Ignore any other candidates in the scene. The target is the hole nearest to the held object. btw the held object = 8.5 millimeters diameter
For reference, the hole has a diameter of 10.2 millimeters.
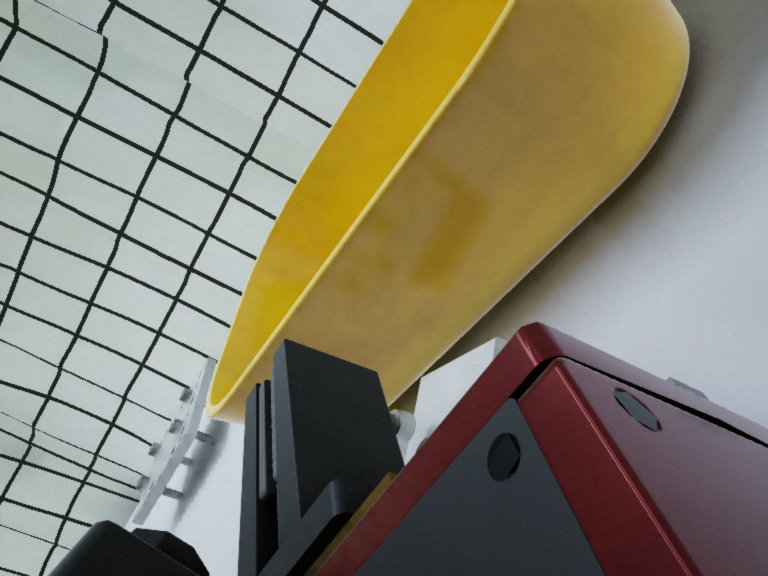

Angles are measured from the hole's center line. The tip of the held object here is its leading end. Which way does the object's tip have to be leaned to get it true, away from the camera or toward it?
Toward
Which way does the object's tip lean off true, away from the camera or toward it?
Away
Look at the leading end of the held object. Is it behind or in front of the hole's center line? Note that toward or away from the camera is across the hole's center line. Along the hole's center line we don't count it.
Behind
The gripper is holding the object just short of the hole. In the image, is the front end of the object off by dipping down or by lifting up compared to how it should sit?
up
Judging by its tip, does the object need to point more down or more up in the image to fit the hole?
down
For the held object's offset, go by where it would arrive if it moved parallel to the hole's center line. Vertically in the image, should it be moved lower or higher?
Lower
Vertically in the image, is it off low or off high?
High
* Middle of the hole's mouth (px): (423, 454)
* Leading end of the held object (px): (407, 428)
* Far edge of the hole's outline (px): (416, 450)
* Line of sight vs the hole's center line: 62°
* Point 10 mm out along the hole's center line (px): (394, 441)
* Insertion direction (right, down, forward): [0.84, 0.44, 0.31]
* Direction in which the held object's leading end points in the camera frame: [0.83, 0.35, 0.44]
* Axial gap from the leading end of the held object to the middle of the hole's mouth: 7 mm
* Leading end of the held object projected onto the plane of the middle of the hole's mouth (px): (427, 436)
